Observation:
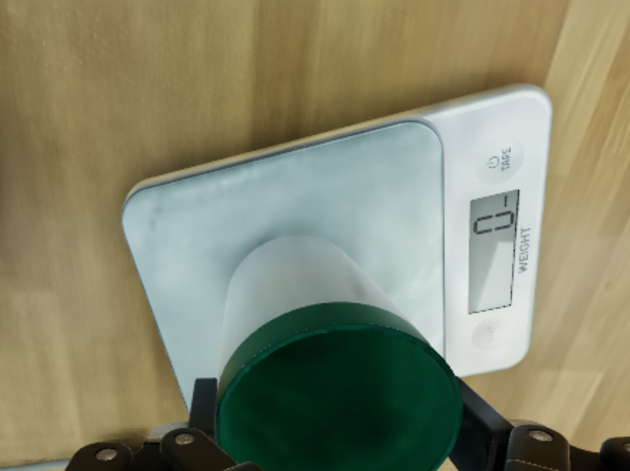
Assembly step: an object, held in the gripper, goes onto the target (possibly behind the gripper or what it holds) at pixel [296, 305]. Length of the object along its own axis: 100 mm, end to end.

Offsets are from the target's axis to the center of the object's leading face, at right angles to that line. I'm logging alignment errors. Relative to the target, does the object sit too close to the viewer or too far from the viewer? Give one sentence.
It sits too close to the viewer.
